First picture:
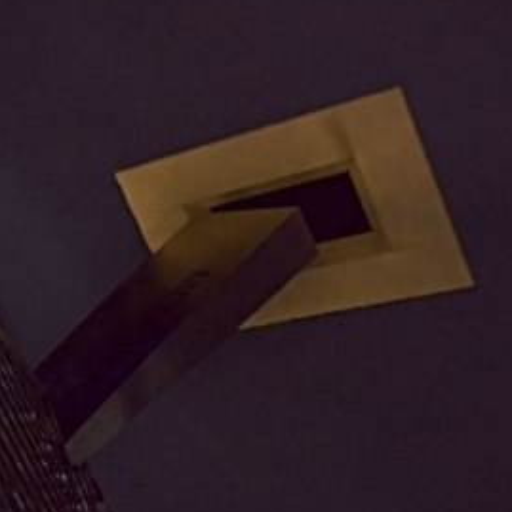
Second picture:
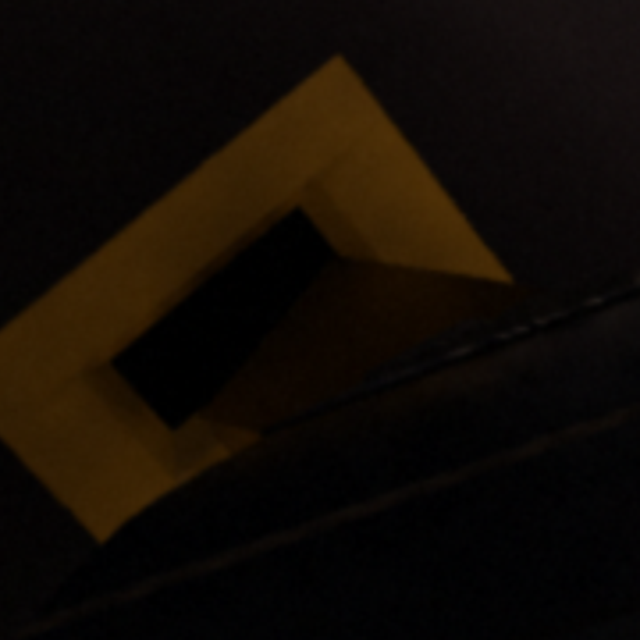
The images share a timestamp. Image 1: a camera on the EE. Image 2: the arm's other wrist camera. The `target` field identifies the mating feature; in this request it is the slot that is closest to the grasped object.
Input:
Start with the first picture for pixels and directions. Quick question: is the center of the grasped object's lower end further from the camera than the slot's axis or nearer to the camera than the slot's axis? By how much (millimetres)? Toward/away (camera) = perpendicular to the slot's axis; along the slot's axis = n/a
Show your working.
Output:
The first picture: leading end at [255, 232], slot at [283, 227]
The second picture: leading end at [291, 363], slot at [243, 328]
Let g be the gap along the axis, d the offset away from the first picture's camera, and s the offset to the right in the first picture
s ≈ -1.7 mm
In the first picture it looks 1.5 mm out along the axis: 0.54 g + 0.84 d + 0.01 s = 1.5
In the second picture it looks 3.0 mm out along the axis: 0.48 g - 0.57 d - 0.66 s = 3.0
Solving: g = 3.4 mm, d = -0.4 mm
So: Nearer, 0.4 mm
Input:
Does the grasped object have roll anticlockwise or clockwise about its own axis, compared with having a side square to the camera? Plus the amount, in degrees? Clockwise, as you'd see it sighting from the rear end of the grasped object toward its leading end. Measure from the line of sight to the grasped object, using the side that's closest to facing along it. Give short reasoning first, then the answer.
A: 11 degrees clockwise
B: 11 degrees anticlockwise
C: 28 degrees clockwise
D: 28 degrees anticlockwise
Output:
Across its leading end, its midline runs from [244, 210] to [265, 254]
Square to the camera, that would run from [236, 213] to [274, 251]
So it's rolled about 28° clockwise
So: C
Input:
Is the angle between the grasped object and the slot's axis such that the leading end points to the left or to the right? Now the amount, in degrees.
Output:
Right, 11 degrees
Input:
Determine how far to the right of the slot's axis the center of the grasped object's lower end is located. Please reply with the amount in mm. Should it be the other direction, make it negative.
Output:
-1.7
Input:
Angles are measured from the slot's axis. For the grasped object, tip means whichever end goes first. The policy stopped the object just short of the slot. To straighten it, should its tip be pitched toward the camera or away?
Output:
Its tip should be pitched away from the camera.
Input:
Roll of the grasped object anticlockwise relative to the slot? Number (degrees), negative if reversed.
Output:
+1
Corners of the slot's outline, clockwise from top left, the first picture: [189, 207], [351, 165], [383, 248], [222, 281]
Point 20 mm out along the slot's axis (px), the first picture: [201, 353]
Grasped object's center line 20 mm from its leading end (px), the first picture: [98, 377]
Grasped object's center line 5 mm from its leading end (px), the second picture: [345, 373]
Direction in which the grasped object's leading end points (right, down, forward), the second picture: [-0.66, -0.01, 0.75]
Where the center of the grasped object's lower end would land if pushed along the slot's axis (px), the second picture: [271, 338]
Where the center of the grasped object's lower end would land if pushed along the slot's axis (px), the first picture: [268, 213]
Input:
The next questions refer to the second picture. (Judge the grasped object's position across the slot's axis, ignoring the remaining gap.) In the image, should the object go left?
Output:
Yes
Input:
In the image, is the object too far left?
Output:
No
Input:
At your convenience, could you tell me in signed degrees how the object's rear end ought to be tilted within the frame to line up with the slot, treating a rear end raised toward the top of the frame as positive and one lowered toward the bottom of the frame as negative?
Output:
-13°
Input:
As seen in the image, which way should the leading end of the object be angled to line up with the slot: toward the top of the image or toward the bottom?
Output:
top
